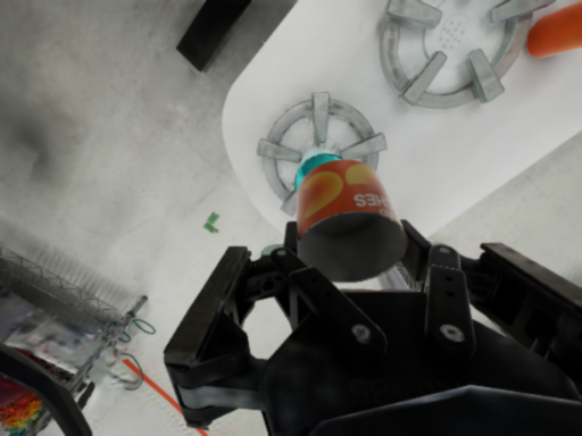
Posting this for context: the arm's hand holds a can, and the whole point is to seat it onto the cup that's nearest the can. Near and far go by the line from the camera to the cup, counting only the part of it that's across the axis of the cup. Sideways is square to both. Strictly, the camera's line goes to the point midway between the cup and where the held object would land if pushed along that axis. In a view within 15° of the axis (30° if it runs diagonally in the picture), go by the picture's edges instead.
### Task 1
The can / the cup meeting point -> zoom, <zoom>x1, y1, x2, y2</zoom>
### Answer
<zoom>250, 120, 440, 310</zoom>
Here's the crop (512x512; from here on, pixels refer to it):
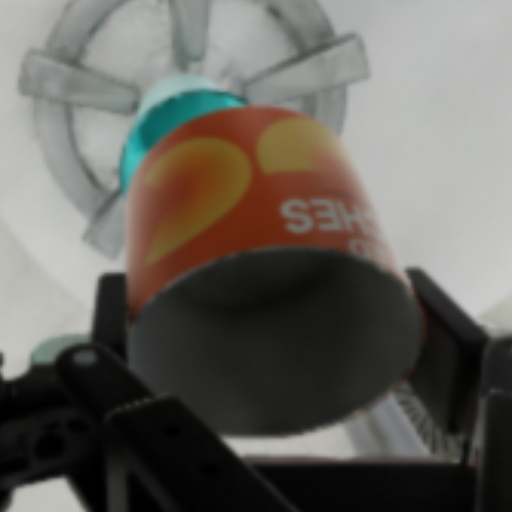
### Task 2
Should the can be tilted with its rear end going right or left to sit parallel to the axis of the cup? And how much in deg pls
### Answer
right, 7°
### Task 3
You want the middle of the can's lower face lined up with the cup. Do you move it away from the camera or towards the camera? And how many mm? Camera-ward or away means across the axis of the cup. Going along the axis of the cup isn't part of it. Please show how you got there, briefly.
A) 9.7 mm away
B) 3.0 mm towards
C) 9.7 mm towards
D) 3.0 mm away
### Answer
Leading end at (239, 206), cup at (200, 172)
Gap along the axis ≈ 12.7 mm
Pushed straight on, it lands at (233, 192)
Its miss has a component of 30.7 px away from the camera
Scale that way ≈ 3.18 px/mm
Offset = 30.7 / 3.18 = 9.7 mm
So: C
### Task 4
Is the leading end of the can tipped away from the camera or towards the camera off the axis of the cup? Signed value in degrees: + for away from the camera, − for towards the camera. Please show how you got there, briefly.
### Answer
If it were straight, the can would be seen about 21° from end-on
It's seen about 38° from end-on
Its rear end leans 38 - 21 = 17° away from the camera, so its leading end points towards the camera
So: -17
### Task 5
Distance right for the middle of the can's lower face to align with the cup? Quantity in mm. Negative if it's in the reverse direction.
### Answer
-7.0
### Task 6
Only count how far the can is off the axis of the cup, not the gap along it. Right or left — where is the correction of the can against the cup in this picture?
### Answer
Left
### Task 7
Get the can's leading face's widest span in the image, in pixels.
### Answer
236 px
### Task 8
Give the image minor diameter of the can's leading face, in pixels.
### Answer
182 px
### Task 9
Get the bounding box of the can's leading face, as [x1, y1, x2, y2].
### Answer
[125, 103, 357, 288]
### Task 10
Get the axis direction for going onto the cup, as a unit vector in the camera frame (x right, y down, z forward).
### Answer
[0.04, -0.41, 0.91]
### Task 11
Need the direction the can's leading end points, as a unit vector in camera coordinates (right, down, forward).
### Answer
[0.02, -0.67, 0.74]
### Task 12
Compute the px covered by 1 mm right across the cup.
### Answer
3.4
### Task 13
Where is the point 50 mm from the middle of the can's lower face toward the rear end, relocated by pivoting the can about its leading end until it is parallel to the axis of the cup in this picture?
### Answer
(273, 282)
